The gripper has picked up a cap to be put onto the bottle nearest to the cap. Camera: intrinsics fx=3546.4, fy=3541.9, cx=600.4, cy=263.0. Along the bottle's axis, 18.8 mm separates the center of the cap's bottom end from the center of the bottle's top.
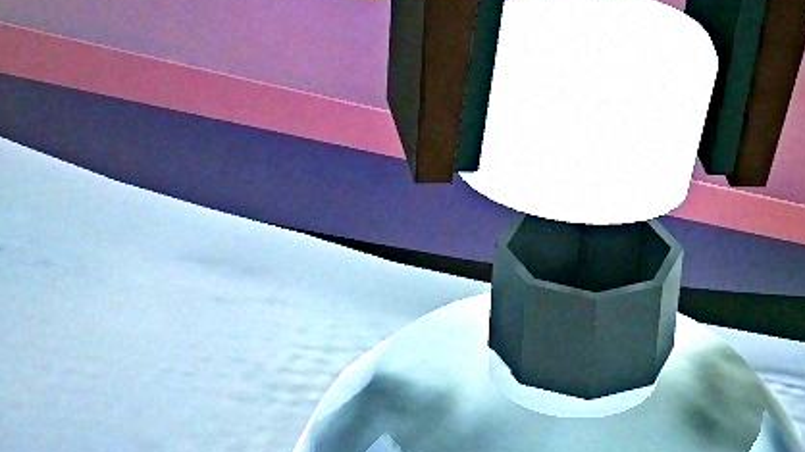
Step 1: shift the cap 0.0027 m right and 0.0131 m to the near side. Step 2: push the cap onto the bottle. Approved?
Not yet. That move goes the wrong way. Swing the cap's rear end 4° left and 6° to the near side, pivoting on its bottom. Move the cap 0.0027 m right and 0.0131 m to the far side. Then push it straight on.
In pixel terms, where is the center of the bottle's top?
[588, 247]
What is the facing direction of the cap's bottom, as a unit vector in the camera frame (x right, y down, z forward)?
[-0.14, 0.89, 0.44]
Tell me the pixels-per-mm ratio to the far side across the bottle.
4.3
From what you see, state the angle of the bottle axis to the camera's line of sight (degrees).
58°
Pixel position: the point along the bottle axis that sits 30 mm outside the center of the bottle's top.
[605, 36]
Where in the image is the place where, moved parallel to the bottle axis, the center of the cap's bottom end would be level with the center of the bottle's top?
[561, 303]
